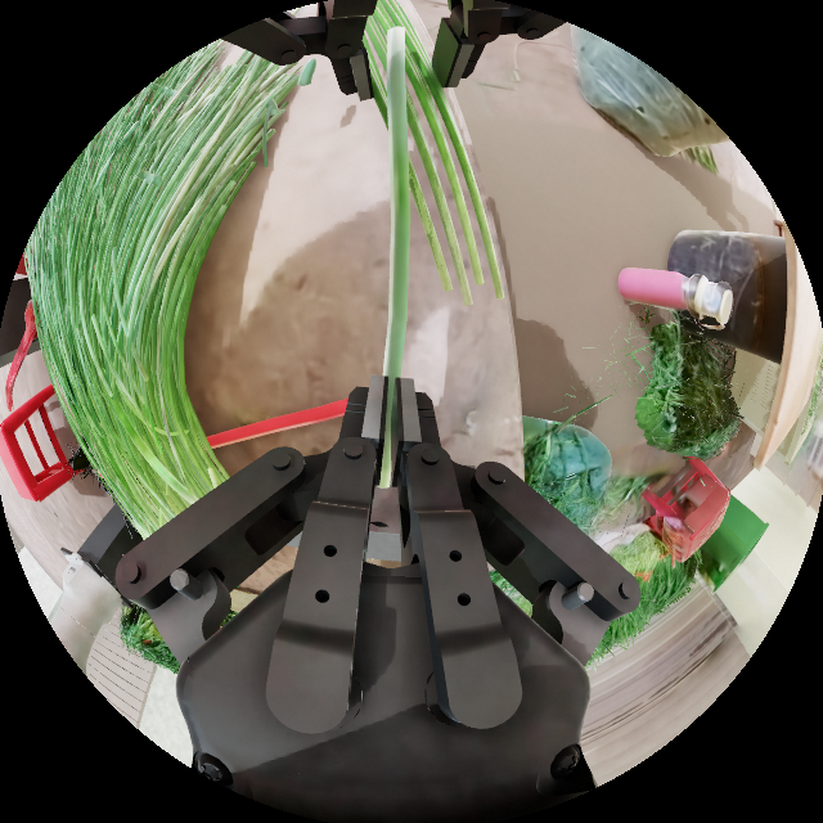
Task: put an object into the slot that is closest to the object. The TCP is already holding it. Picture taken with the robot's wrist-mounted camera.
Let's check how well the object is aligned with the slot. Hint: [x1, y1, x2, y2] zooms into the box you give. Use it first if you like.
[320, 430, 450, 560]
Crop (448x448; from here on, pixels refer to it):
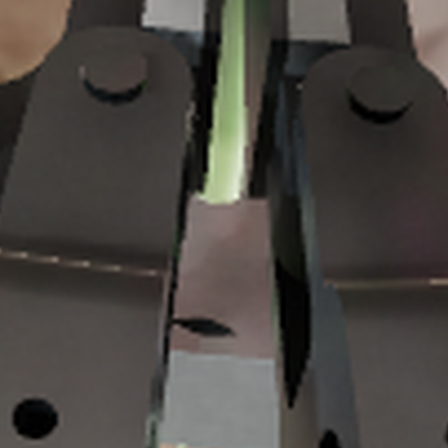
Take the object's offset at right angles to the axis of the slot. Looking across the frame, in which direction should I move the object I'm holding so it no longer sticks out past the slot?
To the left.
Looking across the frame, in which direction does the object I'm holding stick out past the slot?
To the right.
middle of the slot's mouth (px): (203, 326)
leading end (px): (214, 203)
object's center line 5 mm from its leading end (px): (213, 176)
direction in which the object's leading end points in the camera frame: [-0.02, 0.92, 0.40]
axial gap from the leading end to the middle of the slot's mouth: 24.9 mm
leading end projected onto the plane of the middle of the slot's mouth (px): (217, 324)
